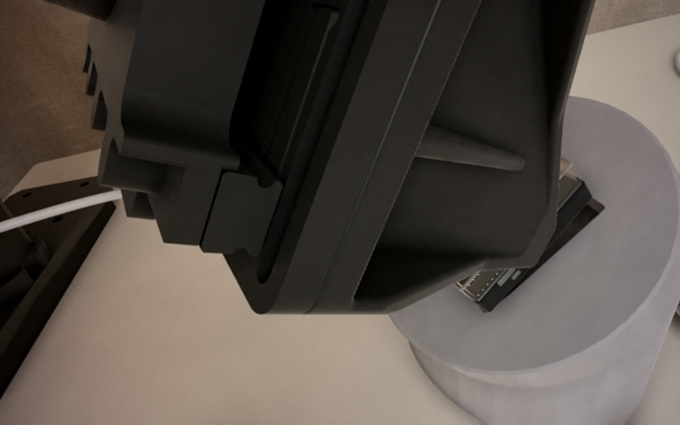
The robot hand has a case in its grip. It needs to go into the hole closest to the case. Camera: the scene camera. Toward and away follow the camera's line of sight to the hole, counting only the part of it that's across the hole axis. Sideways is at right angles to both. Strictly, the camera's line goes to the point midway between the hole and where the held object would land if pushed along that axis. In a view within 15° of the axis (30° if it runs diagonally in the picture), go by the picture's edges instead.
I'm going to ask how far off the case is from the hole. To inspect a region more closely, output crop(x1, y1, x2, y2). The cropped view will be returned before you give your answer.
crop(290, 35, 680, 425)
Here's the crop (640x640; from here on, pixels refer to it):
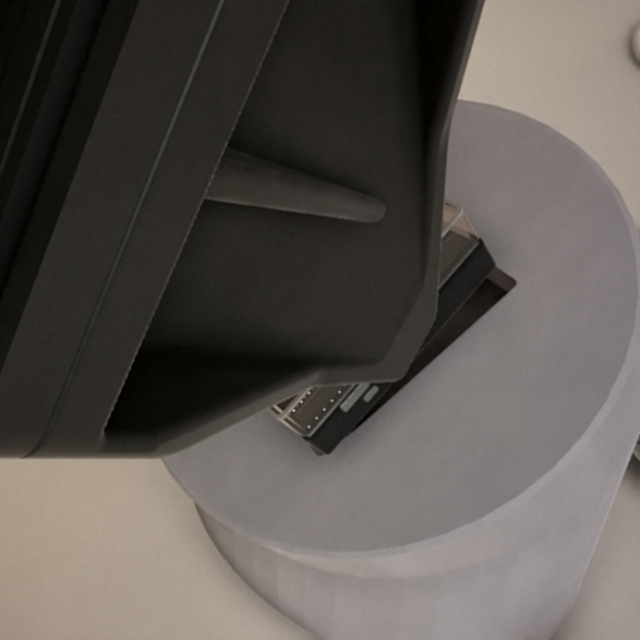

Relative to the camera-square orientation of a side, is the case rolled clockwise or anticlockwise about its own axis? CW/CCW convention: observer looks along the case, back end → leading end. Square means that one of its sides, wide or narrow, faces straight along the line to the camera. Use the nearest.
anticlockwise

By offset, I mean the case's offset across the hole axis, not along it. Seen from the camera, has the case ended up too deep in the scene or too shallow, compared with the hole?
Too shallow

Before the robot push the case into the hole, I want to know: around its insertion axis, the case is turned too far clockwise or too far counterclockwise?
Too far counterclockwise

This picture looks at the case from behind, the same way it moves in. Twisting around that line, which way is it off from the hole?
Counterclockwise.

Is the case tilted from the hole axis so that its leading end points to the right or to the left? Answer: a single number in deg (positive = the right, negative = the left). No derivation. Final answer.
0.3

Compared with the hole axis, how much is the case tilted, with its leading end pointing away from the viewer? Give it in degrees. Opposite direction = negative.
0.0
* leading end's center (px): (324, 303)
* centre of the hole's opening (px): (336, 301)
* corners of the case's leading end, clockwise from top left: (319, 178), (500, 265), (329, 458), (188, 333)
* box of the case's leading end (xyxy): [188, 178, 500, 458]
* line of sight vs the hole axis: 35.9 degrees
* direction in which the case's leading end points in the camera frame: [0.63, 0.45, 0.63]
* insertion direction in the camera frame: [0.63, 0.45, 0.63]
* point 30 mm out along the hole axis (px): (260, 219)
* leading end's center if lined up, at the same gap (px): (329, 293)
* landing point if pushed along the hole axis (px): (331, 311)
